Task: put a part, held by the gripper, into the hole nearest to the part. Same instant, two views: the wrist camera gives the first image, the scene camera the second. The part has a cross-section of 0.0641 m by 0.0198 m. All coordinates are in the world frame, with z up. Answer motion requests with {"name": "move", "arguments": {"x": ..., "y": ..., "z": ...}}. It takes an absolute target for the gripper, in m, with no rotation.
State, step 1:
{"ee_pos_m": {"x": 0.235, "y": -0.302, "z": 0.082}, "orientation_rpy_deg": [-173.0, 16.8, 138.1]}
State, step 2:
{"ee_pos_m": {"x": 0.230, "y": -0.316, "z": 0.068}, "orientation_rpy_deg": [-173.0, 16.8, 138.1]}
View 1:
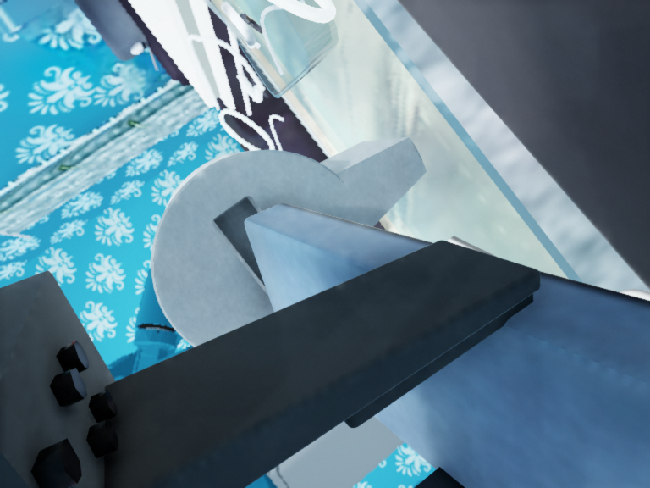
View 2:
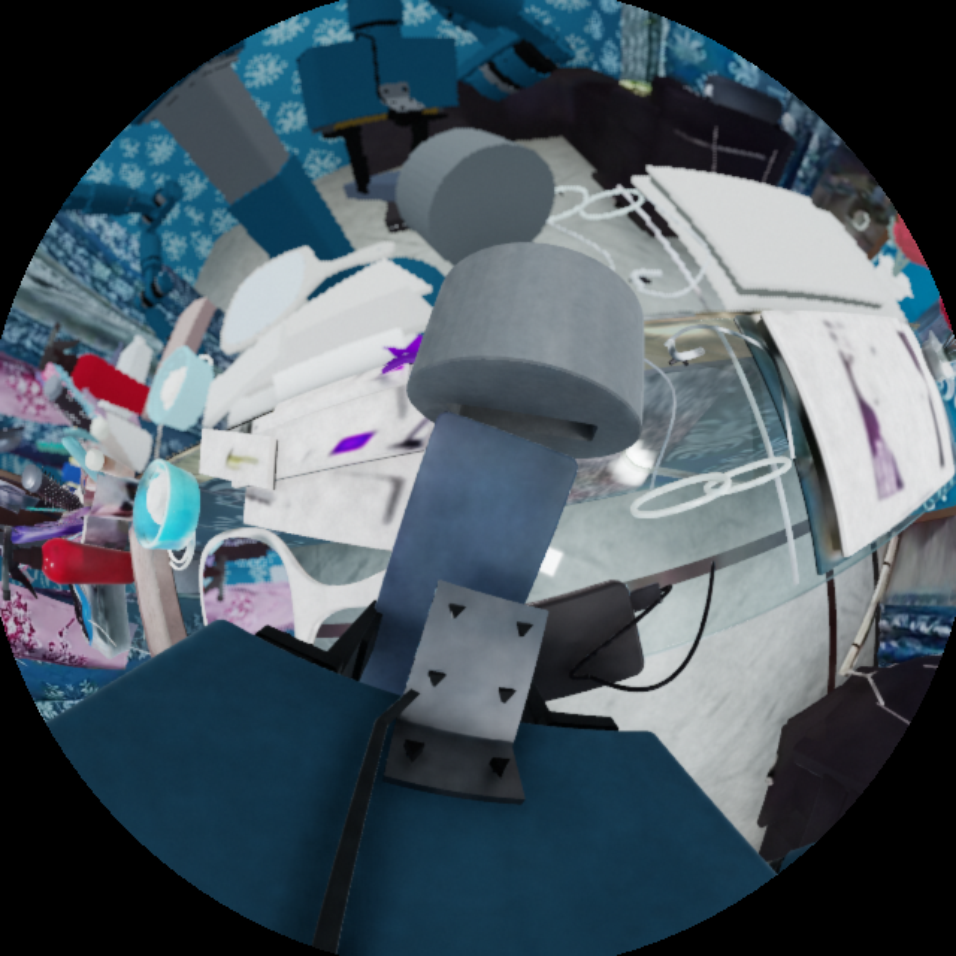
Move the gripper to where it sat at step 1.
{"name": "move", "arguments": {"x": 0.235, "y": -0.302, "z": 0.082}}
